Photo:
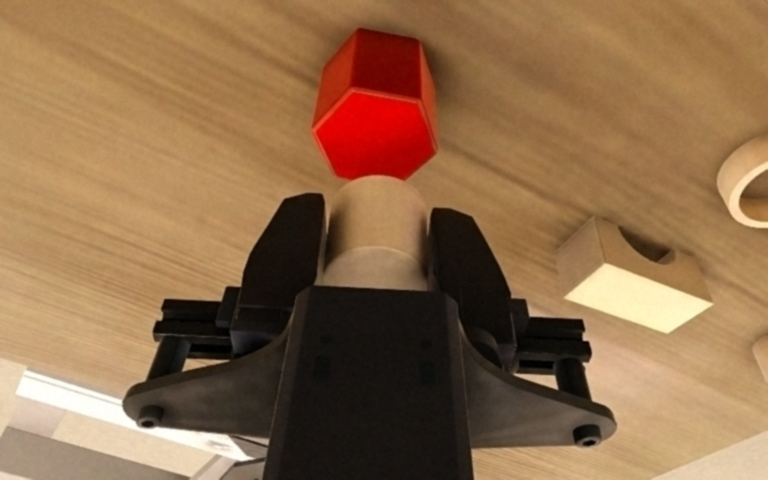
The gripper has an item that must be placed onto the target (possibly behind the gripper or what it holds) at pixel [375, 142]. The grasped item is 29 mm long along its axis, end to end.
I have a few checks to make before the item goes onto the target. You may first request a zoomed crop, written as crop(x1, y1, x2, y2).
crop(190, 40, 530, 380)
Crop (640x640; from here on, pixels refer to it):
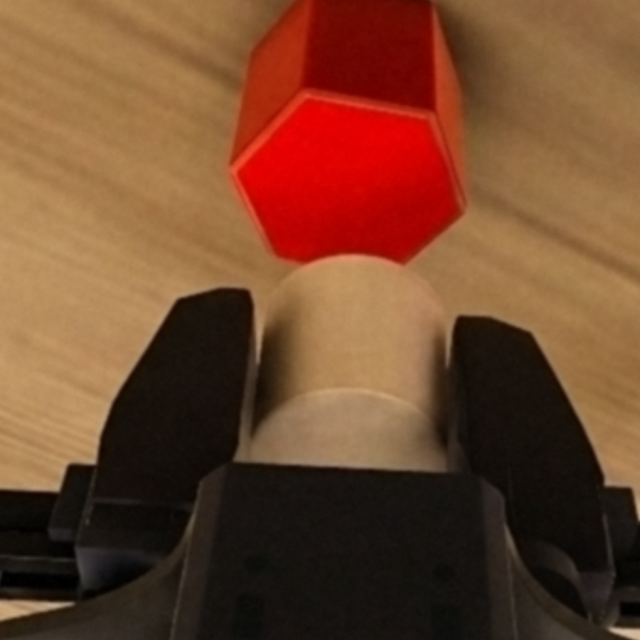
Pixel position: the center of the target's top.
(349, 192)
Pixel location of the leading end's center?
(355, 321)
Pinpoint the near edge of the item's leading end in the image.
(360, 251)
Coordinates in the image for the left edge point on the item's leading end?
(265, 315)
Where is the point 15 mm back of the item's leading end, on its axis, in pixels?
(352, 389)
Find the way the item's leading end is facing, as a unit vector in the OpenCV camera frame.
[0.03, -0.71, 0.70]
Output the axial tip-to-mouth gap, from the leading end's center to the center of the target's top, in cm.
2.68
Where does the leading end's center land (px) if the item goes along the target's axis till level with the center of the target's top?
(361, 216)
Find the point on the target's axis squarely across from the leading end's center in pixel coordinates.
(341, 297)
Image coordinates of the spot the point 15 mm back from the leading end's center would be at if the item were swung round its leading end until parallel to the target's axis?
(351, 390)
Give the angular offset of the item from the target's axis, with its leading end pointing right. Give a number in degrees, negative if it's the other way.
-0.4
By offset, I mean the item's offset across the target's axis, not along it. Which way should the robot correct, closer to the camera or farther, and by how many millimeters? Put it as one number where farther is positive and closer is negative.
-5.0 mm
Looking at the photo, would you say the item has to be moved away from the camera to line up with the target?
No
